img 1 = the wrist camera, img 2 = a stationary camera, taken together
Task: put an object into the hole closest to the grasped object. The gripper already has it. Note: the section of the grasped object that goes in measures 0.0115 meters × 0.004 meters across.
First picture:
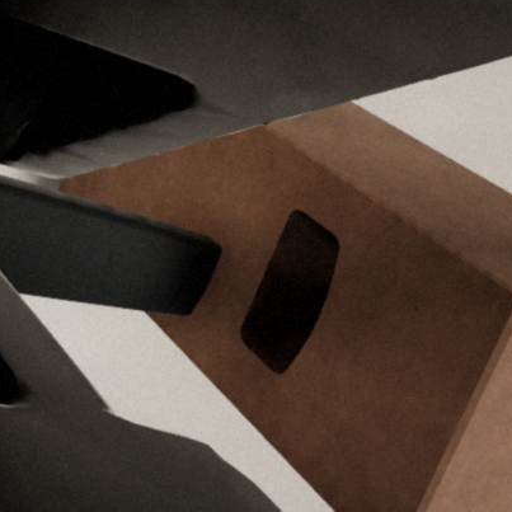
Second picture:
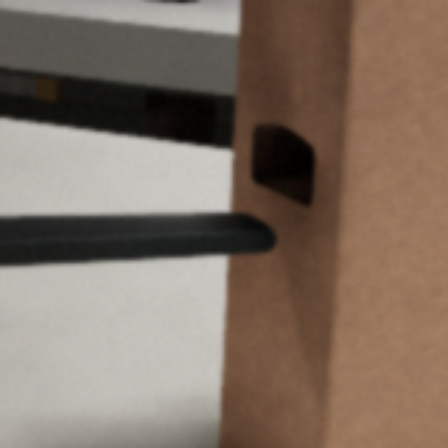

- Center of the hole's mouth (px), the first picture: [291, 293]
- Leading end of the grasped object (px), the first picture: [205, 278]
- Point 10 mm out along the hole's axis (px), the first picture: [222, 283]
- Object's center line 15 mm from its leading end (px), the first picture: [107, 257]
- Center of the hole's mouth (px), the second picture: [282, 160]
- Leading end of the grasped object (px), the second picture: [265, 231]
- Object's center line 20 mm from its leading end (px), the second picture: [128, 234]
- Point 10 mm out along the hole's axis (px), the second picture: [219, 165]
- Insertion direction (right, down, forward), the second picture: [0.84, -0.07, 0.53]
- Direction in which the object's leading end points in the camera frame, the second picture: [0.88, 0.00, 0.48]
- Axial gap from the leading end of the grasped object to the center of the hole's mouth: 4.3 mm
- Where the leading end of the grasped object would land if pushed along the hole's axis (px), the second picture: [292, 228]
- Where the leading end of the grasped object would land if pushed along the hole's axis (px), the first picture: [233, 282]
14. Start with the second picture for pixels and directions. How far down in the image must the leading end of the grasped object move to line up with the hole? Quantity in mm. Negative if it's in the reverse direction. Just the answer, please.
-9.5
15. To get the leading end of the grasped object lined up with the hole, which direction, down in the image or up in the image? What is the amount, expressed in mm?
9.5 mm up
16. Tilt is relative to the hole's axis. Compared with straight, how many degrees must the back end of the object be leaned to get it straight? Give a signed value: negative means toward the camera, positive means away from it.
-3°
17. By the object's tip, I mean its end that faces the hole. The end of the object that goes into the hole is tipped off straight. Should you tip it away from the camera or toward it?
away
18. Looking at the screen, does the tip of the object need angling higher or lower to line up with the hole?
Higher
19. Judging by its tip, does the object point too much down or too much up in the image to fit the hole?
down
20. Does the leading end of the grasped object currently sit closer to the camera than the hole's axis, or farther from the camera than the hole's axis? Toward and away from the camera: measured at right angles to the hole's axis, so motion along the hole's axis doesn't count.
Closer
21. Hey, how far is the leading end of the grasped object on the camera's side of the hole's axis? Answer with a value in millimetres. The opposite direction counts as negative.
1.1
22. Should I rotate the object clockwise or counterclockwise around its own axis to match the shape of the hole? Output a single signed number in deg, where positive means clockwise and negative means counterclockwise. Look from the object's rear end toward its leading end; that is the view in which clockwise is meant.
-1
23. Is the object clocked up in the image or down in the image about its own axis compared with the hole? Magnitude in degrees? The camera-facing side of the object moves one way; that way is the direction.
1 degree down
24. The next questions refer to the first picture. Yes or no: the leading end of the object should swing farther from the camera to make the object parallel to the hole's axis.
No
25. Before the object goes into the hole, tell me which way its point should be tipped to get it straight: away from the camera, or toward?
Toward
